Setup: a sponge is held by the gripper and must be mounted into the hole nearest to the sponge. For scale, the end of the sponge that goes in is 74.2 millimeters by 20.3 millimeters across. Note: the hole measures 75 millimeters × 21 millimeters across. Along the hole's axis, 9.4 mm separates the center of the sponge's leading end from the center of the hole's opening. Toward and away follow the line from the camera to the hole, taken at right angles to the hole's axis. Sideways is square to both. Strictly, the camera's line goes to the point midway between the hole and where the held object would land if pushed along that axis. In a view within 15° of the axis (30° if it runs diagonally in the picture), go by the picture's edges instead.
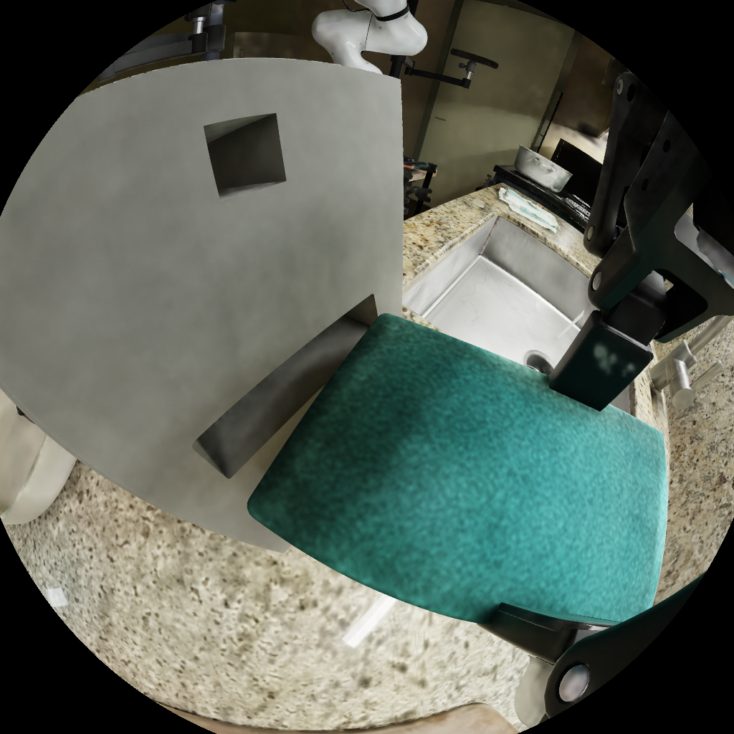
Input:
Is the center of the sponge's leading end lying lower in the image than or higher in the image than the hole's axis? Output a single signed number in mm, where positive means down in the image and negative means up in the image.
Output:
4
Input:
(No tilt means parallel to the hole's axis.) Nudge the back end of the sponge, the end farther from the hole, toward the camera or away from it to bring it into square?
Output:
Toward the camera
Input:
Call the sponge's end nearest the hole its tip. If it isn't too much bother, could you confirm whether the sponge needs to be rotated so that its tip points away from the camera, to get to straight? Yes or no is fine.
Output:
Yes
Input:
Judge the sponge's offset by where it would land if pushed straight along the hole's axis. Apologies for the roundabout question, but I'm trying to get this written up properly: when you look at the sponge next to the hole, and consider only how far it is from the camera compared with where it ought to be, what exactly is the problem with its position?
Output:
It's too far from the camera
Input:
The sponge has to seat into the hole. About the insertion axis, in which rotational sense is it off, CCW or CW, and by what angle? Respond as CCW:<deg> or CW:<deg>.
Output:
CCW:3
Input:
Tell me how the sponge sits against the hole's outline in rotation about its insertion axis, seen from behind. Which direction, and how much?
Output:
Counterclockwise, 3 degrees
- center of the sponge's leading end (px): [326, 403]
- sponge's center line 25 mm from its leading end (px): [408, 441]
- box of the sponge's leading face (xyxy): [243, 317, 377, 514]
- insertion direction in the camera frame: [-0.80, -0.41, 0.43]
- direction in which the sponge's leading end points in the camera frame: [-0.89, -0.37, 0.26]
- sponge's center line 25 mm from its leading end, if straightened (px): [401, 450]
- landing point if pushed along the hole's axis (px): [303, 388]
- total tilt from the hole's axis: 12 degrees
